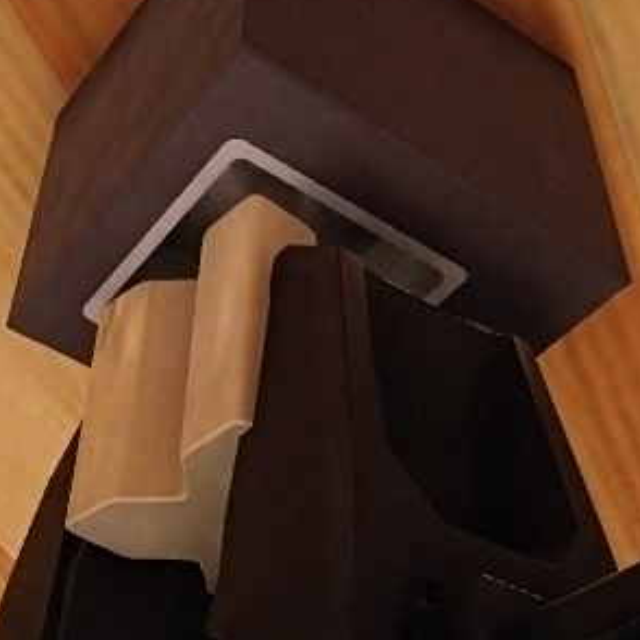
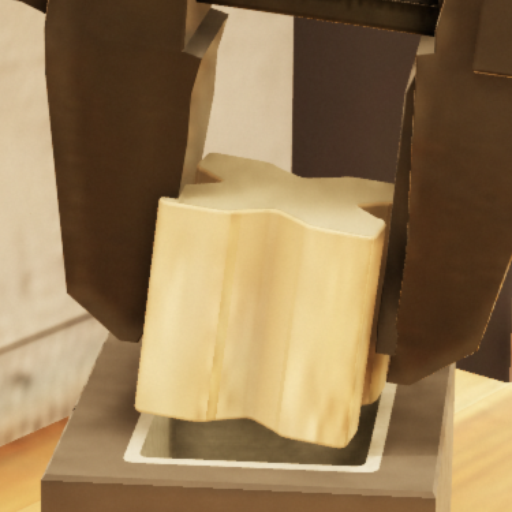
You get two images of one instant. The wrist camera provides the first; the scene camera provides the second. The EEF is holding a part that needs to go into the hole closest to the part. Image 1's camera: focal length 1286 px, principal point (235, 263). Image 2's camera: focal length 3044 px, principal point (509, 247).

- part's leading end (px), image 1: (266, 311)
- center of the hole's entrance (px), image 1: (269, 295)
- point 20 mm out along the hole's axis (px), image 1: (264, 448)
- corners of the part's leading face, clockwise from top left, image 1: (94, 311), (255, 188), (444, 312), (275, 411)
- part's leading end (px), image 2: (263, 398)
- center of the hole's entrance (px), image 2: (264, 420)
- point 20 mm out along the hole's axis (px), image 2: (266, 256)
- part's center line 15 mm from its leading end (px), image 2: (279, 275)
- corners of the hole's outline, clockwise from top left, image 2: (169, 376), (383, 385), (367, 467), (138, 457)
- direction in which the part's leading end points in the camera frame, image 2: [-0.14, 0.95, 0.27]
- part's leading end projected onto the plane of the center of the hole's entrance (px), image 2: (262, 421)
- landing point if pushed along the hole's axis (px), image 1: (267, 292)
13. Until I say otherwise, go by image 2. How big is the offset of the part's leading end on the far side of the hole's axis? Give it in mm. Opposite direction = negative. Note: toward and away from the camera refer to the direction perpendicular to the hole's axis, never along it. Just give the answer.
-0.4
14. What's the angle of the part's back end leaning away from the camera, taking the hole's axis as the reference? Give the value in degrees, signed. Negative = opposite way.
2.1
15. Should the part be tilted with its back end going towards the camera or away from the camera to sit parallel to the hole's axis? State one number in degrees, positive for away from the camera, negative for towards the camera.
-2.1
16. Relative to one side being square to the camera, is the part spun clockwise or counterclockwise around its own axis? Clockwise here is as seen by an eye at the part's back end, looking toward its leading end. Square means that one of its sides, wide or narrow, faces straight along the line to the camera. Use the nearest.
clockwise
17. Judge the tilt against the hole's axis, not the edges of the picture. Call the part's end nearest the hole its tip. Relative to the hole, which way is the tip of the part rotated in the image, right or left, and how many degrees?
Left, 6.4 degrees
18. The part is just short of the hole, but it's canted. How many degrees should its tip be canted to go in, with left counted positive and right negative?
-6.4°
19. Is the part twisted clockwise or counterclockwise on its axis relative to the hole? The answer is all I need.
clockwise
